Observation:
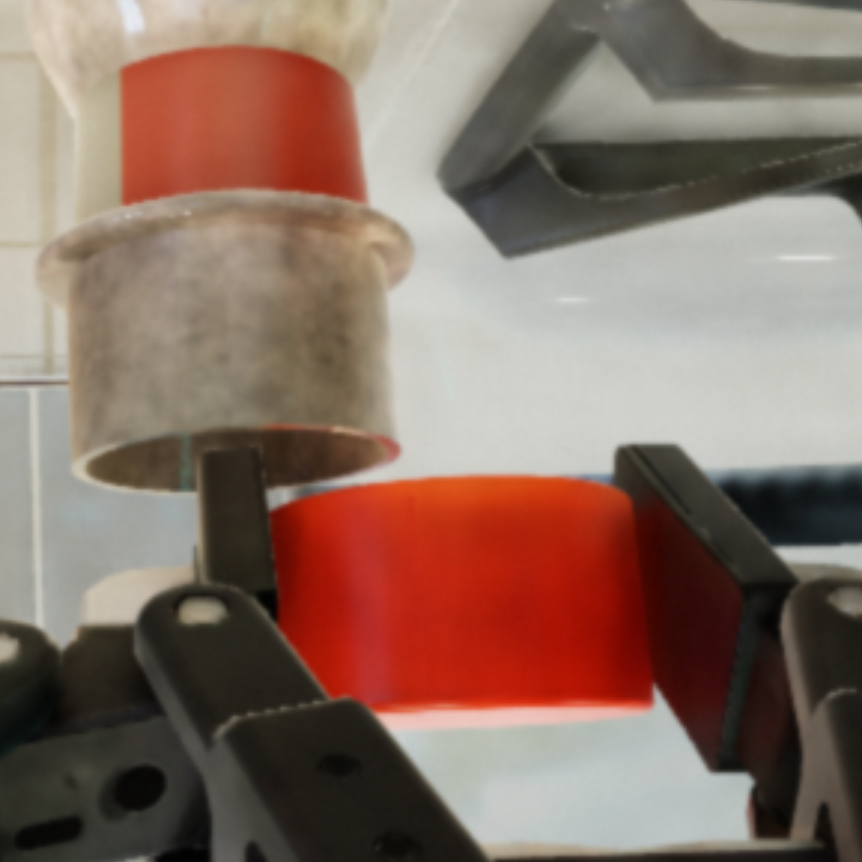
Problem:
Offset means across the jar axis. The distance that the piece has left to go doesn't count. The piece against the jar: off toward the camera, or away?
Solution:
away
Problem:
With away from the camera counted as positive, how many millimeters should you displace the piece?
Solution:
-8.0 mm
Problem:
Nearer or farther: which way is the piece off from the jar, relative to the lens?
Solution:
Farther
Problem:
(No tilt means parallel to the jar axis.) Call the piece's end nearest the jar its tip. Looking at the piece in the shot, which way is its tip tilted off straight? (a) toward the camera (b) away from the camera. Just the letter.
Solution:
b
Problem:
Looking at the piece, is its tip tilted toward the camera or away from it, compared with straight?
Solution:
away
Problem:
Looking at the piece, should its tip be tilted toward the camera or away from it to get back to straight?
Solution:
toward
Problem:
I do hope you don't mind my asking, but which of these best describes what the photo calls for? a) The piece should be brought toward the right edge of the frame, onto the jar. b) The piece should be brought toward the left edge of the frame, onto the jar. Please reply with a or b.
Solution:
b
